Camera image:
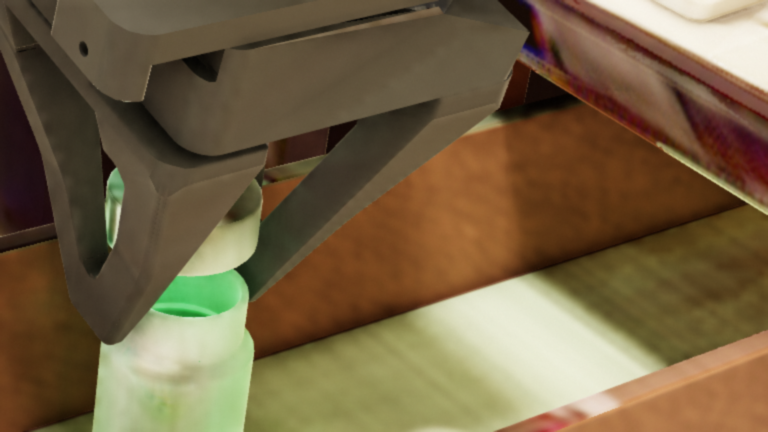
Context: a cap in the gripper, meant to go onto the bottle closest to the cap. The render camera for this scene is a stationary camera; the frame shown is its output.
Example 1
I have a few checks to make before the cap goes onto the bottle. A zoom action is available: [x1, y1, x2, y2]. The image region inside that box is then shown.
[10, 130, 310, 430]
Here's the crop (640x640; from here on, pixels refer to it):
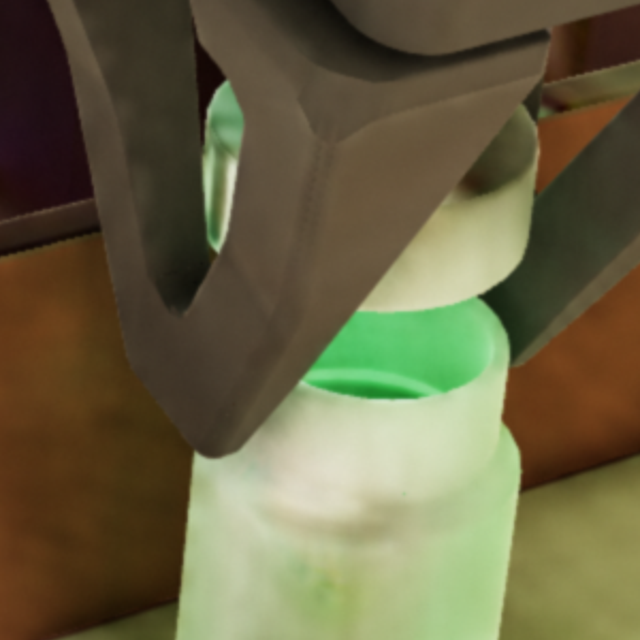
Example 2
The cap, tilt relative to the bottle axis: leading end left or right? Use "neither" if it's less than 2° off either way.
neither
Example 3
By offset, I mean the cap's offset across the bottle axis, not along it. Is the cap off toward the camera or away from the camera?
away from the camera
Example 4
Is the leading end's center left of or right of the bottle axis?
left
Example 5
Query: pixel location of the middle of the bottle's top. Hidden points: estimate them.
(373, 330)
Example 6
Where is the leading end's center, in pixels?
(363, 227)
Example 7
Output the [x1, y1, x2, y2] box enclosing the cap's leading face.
[199, 144, 526, 315]
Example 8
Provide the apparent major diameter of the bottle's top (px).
276
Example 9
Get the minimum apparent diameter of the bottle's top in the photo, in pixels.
145
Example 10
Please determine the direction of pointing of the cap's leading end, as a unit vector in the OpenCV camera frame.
[-0.13, 0.86, 0.49]
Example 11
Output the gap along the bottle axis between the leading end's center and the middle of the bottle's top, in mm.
9.3
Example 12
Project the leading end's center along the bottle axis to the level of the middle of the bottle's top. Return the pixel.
(353, 315)
